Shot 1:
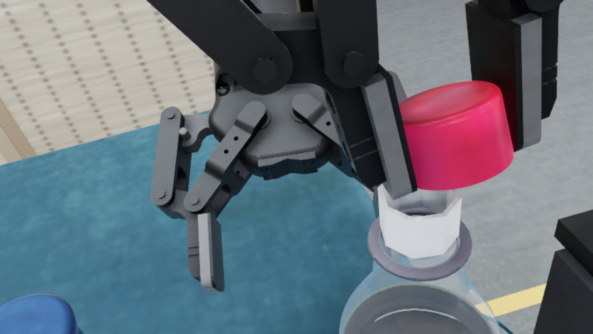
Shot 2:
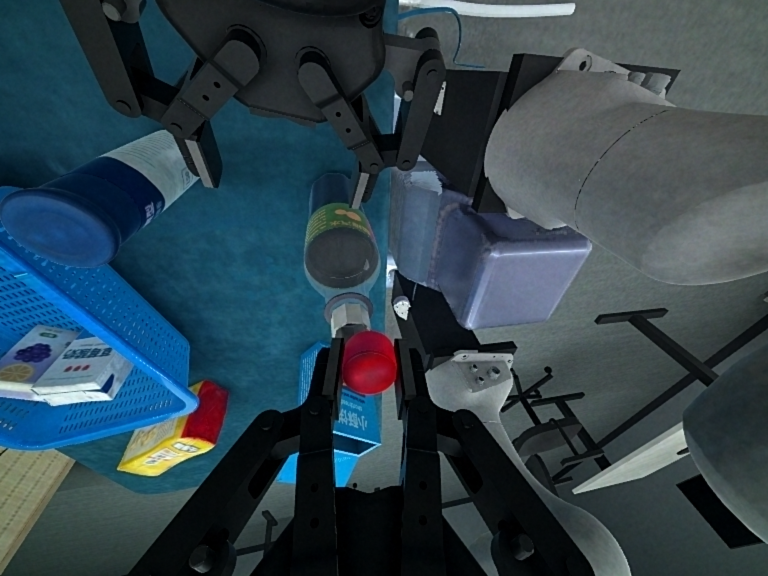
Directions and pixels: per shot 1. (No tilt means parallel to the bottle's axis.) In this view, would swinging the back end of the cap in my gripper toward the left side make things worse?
Yes
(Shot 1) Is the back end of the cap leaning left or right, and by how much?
Left, 15°
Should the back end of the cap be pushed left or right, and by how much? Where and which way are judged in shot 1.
Right, 15°
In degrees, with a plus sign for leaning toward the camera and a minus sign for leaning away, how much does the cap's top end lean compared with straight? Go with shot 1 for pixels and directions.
-13°
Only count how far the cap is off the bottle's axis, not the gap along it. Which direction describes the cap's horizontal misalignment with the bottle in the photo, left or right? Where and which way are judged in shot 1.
Right
